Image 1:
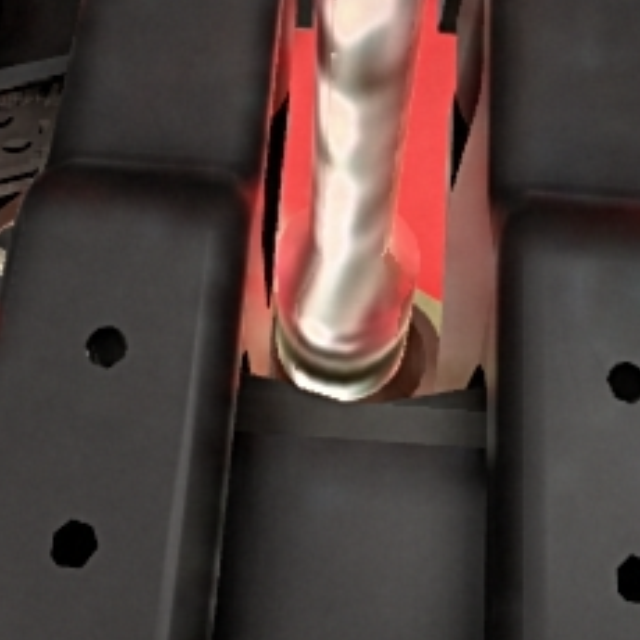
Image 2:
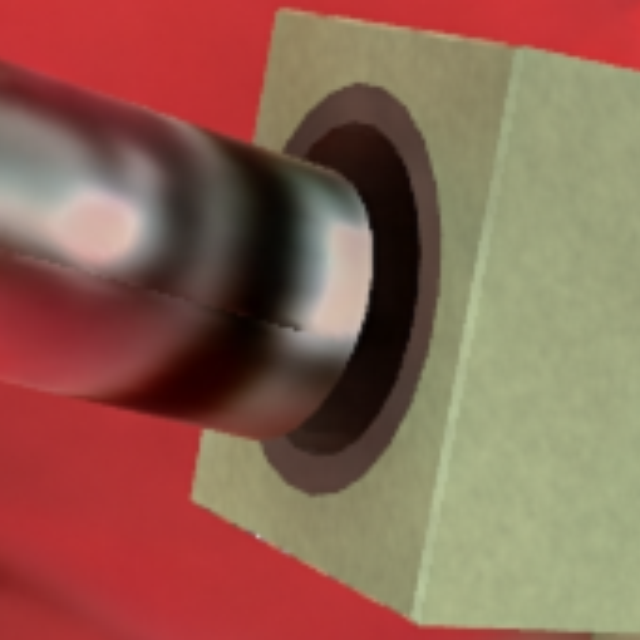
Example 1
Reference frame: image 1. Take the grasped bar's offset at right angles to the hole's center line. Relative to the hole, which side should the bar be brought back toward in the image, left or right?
Right
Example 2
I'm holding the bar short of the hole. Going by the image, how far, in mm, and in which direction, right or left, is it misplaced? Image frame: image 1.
1.5 mm, left
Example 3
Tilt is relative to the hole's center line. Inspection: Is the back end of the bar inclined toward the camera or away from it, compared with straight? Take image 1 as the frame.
The back end is inclined 8° toward the camera.
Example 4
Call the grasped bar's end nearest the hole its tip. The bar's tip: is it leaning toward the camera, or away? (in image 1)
away
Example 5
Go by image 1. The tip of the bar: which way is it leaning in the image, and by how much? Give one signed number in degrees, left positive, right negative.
4°
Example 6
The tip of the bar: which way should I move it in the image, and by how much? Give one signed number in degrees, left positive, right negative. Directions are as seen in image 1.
-4°
